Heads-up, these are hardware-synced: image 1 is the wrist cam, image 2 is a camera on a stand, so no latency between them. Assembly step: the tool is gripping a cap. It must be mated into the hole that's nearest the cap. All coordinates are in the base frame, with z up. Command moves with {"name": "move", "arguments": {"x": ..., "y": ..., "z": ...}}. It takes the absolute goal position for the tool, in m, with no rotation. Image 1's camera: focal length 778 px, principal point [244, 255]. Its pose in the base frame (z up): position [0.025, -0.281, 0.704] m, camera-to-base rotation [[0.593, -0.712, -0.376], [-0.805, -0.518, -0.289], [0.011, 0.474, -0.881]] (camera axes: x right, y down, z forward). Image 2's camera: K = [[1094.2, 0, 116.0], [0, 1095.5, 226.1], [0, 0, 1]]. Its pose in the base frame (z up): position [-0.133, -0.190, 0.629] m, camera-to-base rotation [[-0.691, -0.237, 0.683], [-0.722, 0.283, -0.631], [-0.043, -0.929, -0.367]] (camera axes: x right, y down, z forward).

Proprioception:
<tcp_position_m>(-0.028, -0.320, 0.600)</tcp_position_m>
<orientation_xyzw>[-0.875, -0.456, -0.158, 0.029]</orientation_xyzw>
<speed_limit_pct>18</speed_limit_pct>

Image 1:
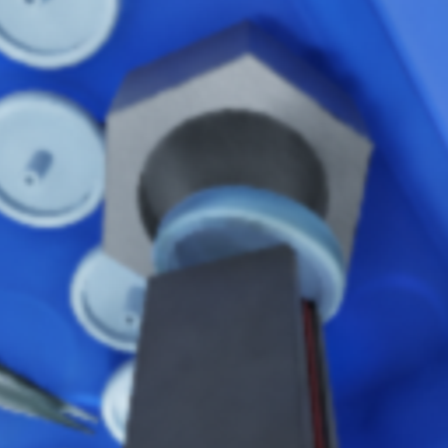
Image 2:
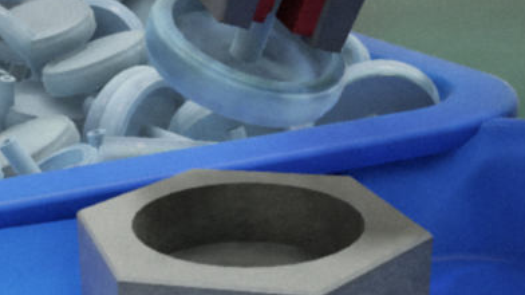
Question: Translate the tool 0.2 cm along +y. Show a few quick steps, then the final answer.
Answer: Now at (-0.028, -0.320, 0.600)
Move by (0.000, 0.002, 0.000)
x: -0.028 + 0.000 = -0.028
y: -0.320 + 0.002 = -0.318
z: 0.600 + 0.000 = 0.600
Answer: {"name": "move", "arguments": {"x": -0.028, "y": -0.318, "z": 0.600}}
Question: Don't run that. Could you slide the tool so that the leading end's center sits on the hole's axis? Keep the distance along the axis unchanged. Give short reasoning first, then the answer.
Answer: Now at (-0.028, -0.320, 0.600)
Move by (-0.003, 0.002, 0.000)
x: -0.028 - 0.003 = -0.031
y: -0.320 + 0.002 = -0.318
z: 0.600 + 0.000 = 0.600
Answer: {"name": "move", "arguments": {"x": -0.031, "y": -0.318, "z": 0.600}}
